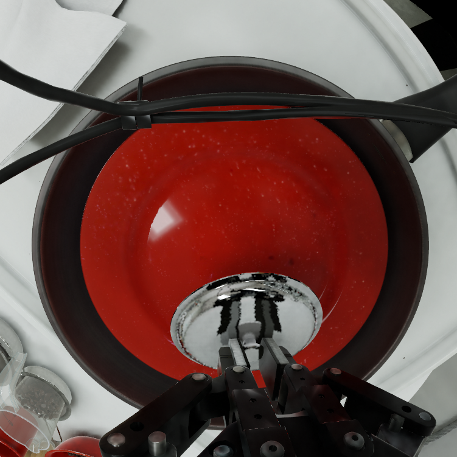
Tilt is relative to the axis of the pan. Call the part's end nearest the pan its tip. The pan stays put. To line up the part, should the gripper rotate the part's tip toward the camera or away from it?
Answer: Rotate the tip 18° away from the camera.
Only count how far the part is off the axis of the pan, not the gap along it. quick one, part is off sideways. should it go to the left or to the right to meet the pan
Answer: to the left
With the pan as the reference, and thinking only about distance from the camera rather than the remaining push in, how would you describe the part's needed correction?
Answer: Closer to the camera
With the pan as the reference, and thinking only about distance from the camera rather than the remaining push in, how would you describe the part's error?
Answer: Further from the camera than the target
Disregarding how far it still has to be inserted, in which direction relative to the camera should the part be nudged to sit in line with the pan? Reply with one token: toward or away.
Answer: toward
